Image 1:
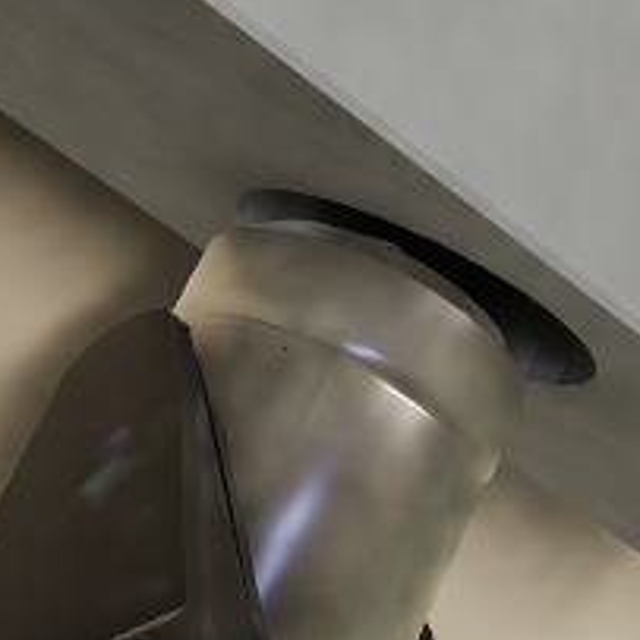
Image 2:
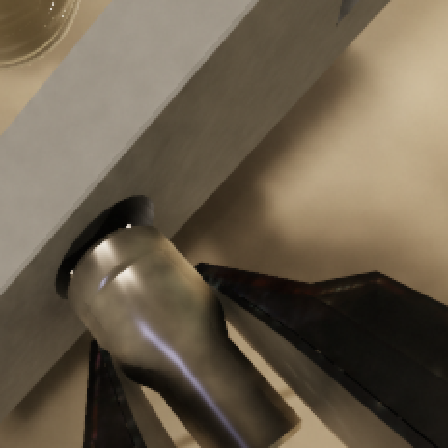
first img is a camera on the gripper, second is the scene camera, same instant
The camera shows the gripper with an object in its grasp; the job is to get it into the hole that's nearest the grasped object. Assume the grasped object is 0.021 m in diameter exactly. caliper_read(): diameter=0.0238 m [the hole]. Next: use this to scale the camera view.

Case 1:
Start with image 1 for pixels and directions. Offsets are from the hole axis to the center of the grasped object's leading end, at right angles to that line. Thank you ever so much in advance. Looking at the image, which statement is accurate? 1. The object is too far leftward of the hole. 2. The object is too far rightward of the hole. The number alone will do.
1

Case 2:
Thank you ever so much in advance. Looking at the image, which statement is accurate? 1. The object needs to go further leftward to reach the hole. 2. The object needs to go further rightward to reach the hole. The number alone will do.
2

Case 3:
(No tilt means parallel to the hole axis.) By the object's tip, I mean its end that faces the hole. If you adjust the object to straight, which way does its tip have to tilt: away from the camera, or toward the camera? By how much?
Toward the camera, 9 degrees

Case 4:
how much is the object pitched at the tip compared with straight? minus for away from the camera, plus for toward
-9°

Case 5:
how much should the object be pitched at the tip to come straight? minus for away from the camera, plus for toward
+9°
